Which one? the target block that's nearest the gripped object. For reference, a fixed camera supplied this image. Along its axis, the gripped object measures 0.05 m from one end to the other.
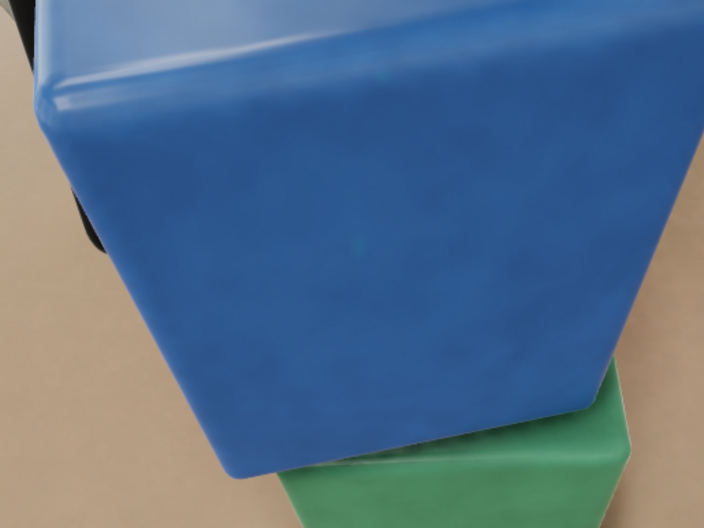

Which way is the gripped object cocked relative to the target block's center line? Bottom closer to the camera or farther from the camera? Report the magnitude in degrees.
1° farther
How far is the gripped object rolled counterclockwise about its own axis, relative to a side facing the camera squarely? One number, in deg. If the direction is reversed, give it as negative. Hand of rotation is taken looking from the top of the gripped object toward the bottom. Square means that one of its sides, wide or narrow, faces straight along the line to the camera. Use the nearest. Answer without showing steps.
8
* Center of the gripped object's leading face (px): [377, 309]
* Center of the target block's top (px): [443, 322]
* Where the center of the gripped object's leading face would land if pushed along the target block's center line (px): [380, 328]
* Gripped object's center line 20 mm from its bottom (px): [368, 190]
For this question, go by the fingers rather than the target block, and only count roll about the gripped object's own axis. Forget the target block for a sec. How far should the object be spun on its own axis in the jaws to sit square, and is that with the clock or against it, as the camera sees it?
11 degrees with the clock
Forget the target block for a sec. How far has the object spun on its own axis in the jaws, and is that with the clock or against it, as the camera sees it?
11 degrees against the clock
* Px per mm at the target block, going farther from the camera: 5.0
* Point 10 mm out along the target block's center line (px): [441, 271]
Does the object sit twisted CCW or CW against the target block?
It sits twisted 12° CCW.
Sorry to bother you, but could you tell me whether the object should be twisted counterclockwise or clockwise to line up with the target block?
Clockwise
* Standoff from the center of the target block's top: 4.0 mm
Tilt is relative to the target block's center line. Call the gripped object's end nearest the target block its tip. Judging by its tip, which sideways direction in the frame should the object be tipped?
Right
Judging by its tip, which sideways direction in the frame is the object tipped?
Left
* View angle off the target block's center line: 43°
